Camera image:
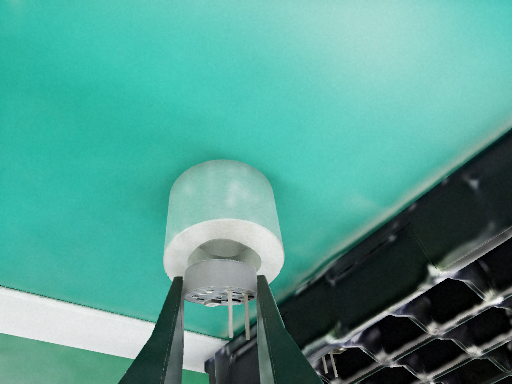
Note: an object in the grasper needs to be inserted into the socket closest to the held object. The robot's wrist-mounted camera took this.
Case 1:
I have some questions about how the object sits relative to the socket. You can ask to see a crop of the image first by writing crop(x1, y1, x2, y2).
crop(110, 184, 310, 384)
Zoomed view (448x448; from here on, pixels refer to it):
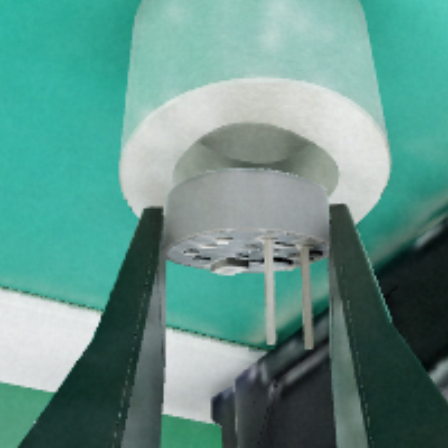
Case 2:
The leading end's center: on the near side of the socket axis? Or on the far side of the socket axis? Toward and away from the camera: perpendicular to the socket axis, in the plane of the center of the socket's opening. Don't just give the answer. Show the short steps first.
Leading end at [248, 191], socket at [256, 178]
Gap along the axis ≈ 5.1 mm
Pushed straight in, it lands at [247, 168]
Its miss has a component of 9.8 px to the near side
Scale that way ≈ 3.81 px/mm
Offset = 9.8 / 3.81 = 2.6 mm
So: Near side
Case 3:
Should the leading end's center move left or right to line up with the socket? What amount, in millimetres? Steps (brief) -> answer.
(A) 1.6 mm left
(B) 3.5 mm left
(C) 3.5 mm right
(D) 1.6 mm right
Leading end at [248, 191], socket at [256, 178]
Gap along the axis ≈ 5.1 mm
Pushed straight in, it lands at [247, 168]
Its miss has a component of 9.3 px left
Scale that way ≈ 5.8 px/mm
Offset = 9.3 / 5.8 = 1.6 mm
So: D
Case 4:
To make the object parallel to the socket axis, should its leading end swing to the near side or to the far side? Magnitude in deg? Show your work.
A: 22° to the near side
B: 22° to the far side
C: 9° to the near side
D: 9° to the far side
If it were straight, the object would be seen about 50° from end-on
It's seen about 72° from end-on
Its tail end leans 72 - 50 = 22° to the far side, so its leading end points to the near side
So: B
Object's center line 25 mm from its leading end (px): [251, 346]
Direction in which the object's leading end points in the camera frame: [-0.06, -0.88, 0.48]
